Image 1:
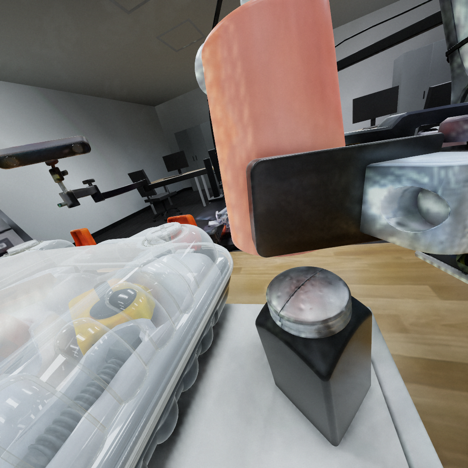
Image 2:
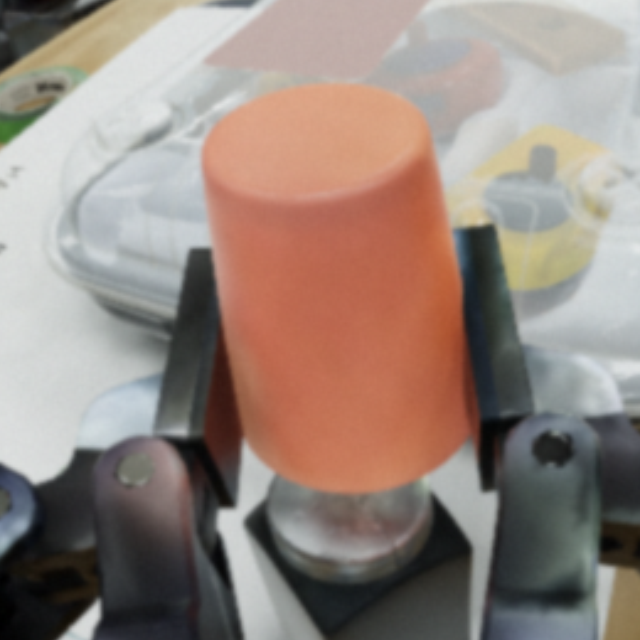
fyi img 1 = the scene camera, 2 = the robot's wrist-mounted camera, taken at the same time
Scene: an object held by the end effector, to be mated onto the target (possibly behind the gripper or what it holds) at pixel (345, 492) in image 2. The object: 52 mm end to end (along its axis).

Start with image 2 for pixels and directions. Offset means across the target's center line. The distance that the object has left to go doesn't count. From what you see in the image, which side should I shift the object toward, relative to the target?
The left
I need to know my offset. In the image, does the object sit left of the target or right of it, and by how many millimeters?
Right of it, 5 mm
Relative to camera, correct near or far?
Near
